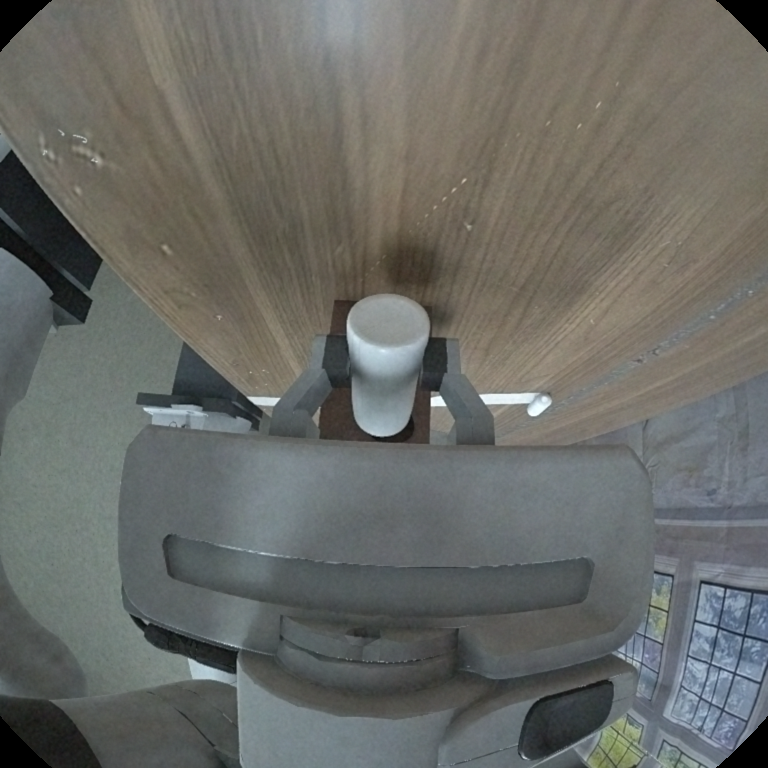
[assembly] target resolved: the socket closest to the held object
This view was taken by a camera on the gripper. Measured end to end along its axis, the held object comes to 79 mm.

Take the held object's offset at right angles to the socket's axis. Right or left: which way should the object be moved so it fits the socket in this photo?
right
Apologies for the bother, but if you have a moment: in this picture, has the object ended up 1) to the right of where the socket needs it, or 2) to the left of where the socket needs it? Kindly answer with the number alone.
2
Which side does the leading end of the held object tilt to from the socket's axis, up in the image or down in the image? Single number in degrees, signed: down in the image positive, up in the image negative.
13
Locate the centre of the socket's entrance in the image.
(391, 420)
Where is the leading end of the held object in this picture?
(381, 413)
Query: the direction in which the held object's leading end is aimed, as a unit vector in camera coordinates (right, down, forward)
[-0.04, 0.52, 0.86]
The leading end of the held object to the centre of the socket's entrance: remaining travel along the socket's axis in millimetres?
Can't tell exactly from nearly end-on: about 7 to 29 mm. A look from the side would help.
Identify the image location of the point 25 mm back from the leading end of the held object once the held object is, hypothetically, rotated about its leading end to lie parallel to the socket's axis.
(383, 402)
